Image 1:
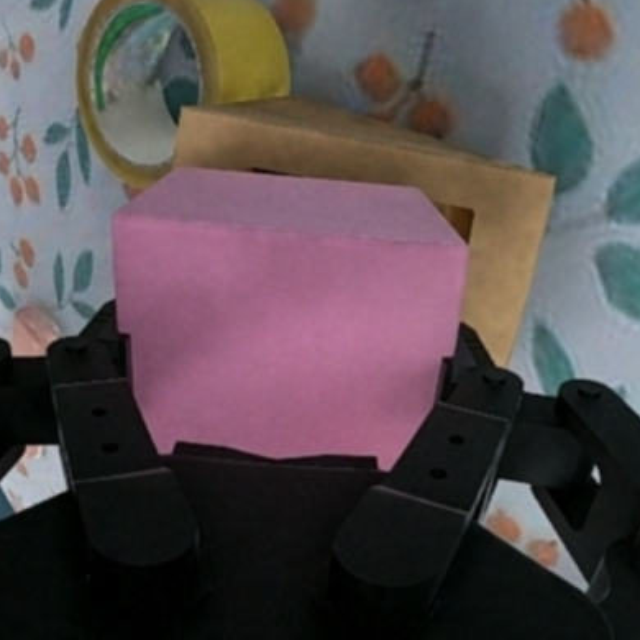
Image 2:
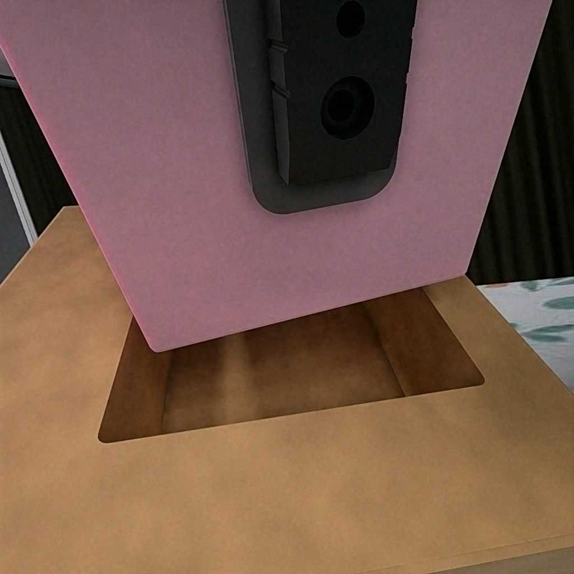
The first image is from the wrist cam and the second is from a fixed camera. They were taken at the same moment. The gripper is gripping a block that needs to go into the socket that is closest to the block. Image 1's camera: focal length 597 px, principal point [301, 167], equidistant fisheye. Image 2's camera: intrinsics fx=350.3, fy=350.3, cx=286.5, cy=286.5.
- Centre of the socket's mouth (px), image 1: [343, 299]
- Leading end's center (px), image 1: [291, 288]
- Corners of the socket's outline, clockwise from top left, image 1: [246, 166], [480, 208], [427, 413], [211, 380]
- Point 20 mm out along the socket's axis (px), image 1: [348, 322]
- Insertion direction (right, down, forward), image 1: [0.00, -0.11, 0.99]
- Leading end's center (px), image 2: [283, 233]
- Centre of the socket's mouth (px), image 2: [281, 287]
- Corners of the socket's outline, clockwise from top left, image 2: [158, 227], [369, 213], [496, 390], [95, 443]
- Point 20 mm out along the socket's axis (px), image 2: [280, 216]
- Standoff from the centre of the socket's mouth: 6.1 mm
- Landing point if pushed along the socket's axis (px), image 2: [283, 251]
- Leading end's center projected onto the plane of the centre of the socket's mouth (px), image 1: [292, 282]
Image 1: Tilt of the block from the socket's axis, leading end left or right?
Right
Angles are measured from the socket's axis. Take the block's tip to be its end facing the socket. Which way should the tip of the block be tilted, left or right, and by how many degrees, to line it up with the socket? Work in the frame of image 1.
Left, 2 degrees
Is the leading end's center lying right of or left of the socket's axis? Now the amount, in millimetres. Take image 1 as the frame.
Left, 15.4 mm
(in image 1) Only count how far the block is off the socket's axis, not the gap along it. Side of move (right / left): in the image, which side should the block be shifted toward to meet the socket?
Right
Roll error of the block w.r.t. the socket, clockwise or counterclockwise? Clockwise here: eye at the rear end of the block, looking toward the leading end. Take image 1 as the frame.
Counterclockwise
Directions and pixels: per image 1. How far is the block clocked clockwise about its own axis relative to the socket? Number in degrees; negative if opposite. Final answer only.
-6
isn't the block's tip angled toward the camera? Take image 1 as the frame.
yes
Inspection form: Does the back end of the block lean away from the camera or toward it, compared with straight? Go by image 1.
The back end leans 4° away from the camera.
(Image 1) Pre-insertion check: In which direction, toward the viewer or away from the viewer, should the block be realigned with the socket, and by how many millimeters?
Away from the viewer, 7.1 mm
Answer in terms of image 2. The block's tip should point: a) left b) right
a
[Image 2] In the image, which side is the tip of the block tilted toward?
Right
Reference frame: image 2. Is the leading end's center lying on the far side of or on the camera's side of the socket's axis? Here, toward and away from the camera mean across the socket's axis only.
Far side
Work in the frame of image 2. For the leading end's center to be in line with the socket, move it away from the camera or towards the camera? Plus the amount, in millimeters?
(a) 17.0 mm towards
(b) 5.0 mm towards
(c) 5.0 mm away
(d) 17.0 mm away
a
